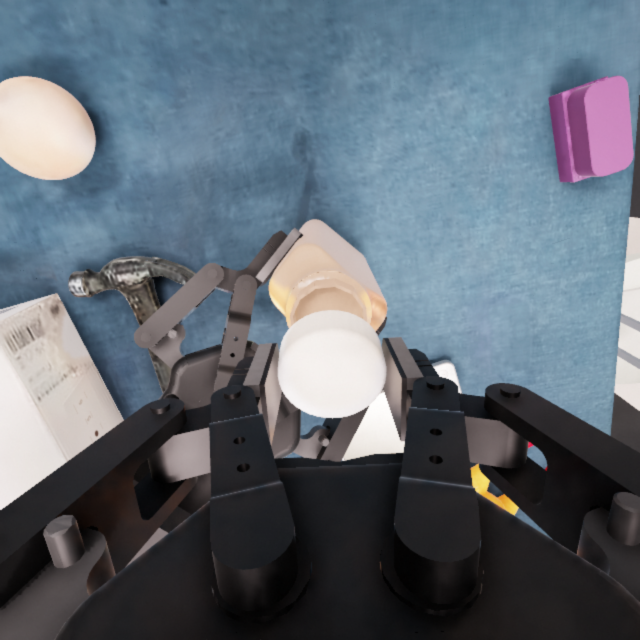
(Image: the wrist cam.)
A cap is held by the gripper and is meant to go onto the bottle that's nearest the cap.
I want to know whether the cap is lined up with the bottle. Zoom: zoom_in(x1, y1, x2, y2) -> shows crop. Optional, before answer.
zoom_in(220, 240, 420, 440)
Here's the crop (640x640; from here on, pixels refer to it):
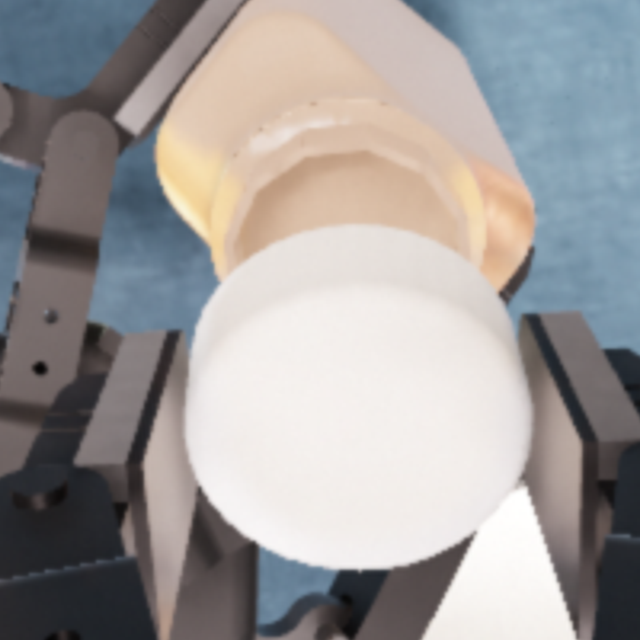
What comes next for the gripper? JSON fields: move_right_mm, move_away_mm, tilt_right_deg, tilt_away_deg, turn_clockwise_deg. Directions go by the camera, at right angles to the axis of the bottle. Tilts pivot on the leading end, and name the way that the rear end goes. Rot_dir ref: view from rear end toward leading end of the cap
{"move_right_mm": -0.4, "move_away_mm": -5.4, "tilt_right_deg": 0, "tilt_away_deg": -10, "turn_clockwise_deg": 0}
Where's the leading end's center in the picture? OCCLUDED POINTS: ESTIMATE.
(355,366)
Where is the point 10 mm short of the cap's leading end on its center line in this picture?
(357,414)
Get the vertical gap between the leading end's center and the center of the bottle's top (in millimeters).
24.2 mm
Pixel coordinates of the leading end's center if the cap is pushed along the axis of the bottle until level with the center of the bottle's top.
(352,296)
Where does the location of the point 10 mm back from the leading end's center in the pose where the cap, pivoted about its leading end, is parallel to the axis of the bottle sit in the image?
(356,401)
